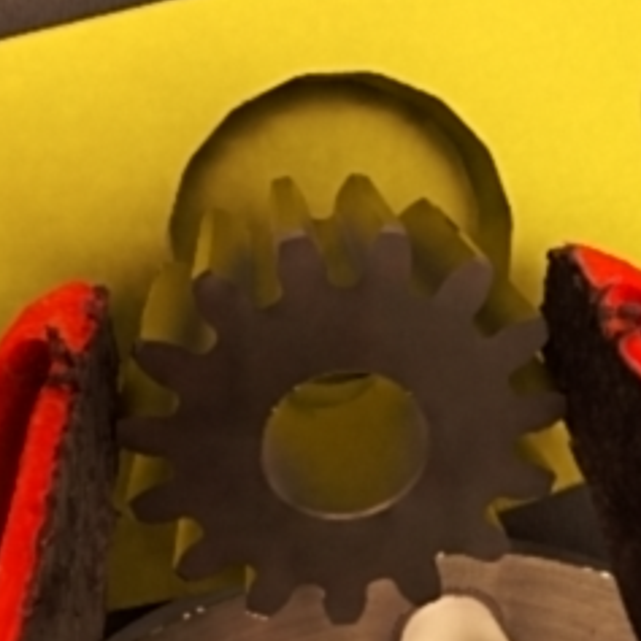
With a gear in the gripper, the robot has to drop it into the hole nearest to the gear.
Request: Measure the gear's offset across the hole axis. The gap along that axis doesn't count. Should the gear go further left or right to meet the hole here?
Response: right
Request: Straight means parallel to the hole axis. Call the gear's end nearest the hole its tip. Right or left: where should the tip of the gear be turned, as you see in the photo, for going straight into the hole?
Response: left
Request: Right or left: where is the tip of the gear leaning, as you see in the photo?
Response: right
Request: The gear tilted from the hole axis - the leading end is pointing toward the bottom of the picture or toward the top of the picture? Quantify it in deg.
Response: Up, 8°
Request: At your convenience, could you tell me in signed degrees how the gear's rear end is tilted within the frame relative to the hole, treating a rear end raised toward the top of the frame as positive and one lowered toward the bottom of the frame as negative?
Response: -8°
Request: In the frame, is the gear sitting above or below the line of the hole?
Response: Below
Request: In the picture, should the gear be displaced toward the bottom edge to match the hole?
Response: No
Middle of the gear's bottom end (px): [323, 349]
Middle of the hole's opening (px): [344, 246]
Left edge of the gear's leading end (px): [138, 347]
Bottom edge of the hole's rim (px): [342, 415]
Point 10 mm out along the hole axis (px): [357, 255]
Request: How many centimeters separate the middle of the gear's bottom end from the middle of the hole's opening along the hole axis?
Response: Hard to tell from nearly end-on: probably 0.20 to 1.50 cm. A side view would settle it.
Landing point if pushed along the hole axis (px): [316, 338]
